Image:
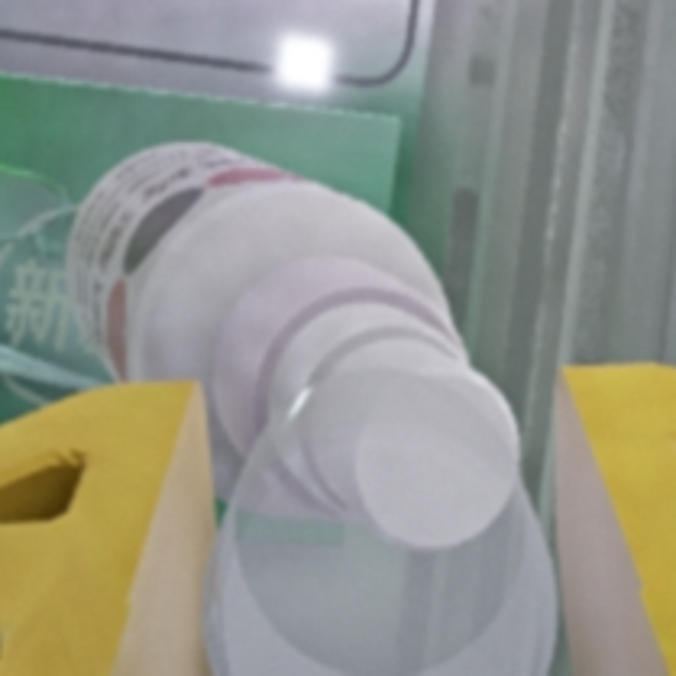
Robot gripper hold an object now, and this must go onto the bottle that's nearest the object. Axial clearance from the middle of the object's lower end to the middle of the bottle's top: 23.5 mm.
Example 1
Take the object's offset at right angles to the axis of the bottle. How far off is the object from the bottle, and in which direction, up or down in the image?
2 mm up

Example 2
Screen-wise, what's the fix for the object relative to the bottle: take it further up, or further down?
Take it further down on the screen.

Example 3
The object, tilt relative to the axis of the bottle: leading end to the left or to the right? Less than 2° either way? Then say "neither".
Right

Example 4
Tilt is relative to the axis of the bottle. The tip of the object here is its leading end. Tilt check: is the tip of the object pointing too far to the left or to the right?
right

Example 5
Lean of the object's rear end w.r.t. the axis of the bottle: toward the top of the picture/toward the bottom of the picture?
Up

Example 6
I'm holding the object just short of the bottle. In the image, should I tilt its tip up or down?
Up

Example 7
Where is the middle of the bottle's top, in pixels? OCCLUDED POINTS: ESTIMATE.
(436, 459)

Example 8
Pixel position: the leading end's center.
(380, 520)

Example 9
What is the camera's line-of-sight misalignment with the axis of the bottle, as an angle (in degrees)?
19

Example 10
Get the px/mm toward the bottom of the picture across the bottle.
15.2

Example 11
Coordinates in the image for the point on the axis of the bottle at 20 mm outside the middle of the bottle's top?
(526, 531)

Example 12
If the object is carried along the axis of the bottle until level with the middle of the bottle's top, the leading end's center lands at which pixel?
(297, 436)

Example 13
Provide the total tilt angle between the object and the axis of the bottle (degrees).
14

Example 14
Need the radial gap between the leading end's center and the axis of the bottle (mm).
10
